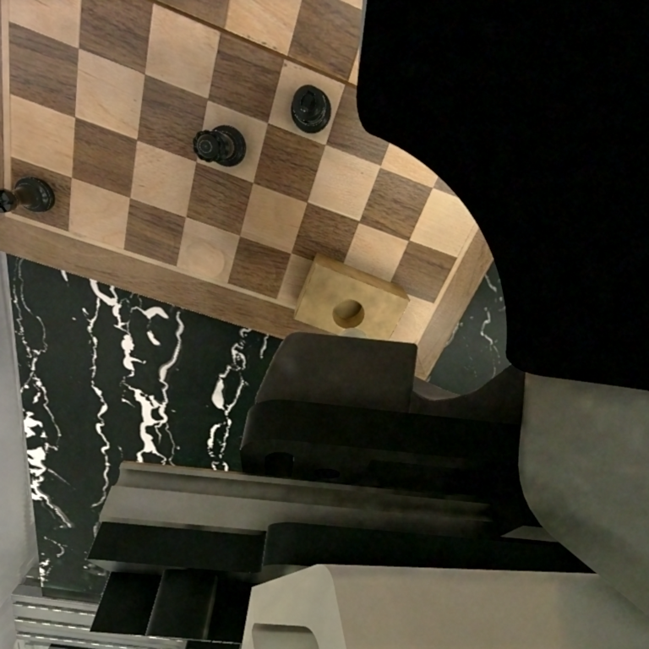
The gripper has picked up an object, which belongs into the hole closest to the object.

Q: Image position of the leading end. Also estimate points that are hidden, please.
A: (352, 343)

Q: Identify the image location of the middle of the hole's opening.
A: (348, 314)

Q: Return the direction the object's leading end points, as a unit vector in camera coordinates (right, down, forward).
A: [-0.01, -0.31, 0.95]

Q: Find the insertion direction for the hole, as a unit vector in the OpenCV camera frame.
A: [-0.01, -0.42, 0.91]

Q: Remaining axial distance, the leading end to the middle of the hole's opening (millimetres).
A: 30.7 mm

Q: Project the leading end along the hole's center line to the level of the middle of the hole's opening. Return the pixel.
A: (348, 317)

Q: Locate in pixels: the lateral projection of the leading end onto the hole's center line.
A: (352, 339)

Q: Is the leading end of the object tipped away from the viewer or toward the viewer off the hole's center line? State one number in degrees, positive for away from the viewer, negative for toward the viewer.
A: 7

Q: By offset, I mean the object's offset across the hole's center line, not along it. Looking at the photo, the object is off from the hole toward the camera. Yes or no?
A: No

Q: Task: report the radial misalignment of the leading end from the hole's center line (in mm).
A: 1.8
